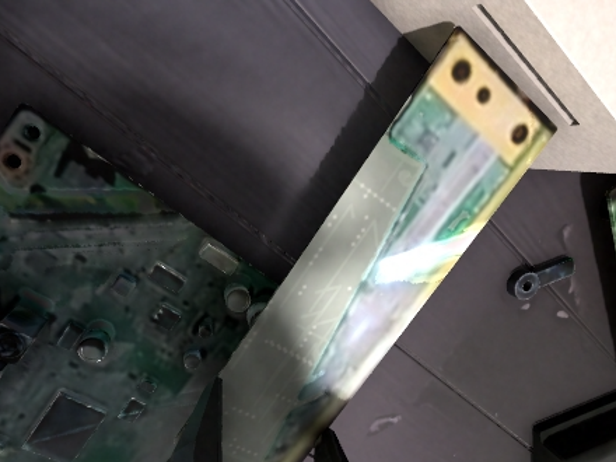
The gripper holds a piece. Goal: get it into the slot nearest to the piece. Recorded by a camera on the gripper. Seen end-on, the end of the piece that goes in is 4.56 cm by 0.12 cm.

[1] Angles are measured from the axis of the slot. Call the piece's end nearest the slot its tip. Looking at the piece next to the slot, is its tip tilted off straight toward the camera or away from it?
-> Its tip is tilted off toward the camera.
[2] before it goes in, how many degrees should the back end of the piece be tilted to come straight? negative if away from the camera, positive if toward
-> +4°
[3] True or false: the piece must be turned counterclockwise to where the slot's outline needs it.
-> False
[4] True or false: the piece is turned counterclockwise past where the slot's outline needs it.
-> True
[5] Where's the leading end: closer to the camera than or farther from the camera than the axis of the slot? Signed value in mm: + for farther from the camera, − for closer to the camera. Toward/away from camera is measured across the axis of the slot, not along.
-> 4.1
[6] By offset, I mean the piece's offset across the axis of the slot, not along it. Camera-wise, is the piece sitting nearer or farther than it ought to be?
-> farther
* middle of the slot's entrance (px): (529, 70)
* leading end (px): (511, 79)
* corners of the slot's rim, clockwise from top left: (471, 7), (480, 3), (580, 125), (570, 125)
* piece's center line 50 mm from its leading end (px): (405, 225)
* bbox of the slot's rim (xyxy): [471, 3, 580, 125]
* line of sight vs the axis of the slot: 59°
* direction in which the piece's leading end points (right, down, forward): [0.55, -0.82, -0.17]
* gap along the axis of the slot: 1.9 mm
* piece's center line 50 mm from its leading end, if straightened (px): (405, 224)
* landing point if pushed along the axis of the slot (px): (515, 73)
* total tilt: 4°
